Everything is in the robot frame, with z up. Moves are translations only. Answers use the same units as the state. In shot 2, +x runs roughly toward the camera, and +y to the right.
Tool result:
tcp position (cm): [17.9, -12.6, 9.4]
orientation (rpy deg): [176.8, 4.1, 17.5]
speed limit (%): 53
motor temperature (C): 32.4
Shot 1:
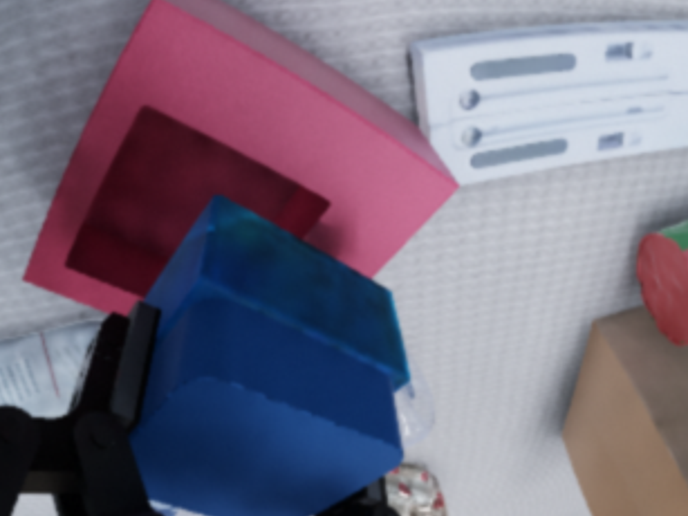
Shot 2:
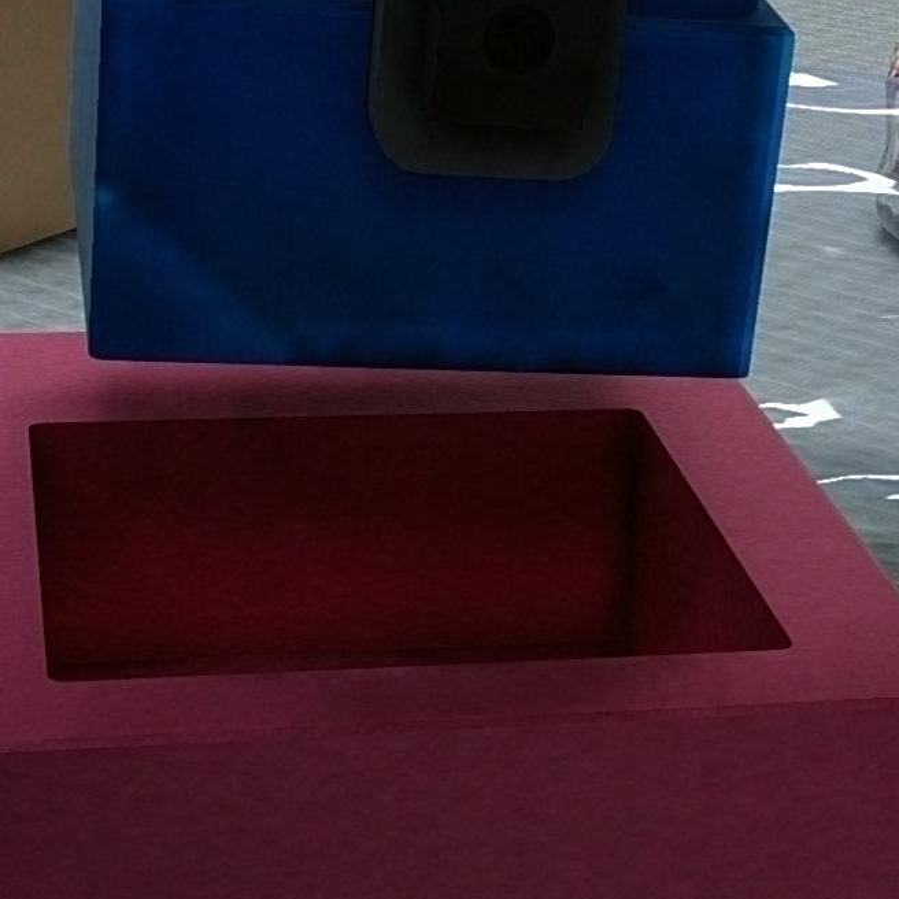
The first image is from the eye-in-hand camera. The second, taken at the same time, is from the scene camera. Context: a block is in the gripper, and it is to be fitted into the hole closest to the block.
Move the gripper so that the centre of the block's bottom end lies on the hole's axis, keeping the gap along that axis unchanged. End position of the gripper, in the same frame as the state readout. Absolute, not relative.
[20.4, -12.2, 9.4]

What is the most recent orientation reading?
[176.8, 4.1, 17.5]

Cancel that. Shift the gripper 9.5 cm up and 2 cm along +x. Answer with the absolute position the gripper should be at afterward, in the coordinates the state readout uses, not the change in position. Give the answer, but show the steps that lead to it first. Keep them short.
Now at [17.9, -12.6, 9.4]
Move by [2.0, 0.0, 9.5]
x: 17.9 + 2.0 = 19.9
y: -12.6 + 0.0 = -12.6
z: 9.4 + 9.5 = 18.9
Answer: [19.9, -12.6, 18.9]
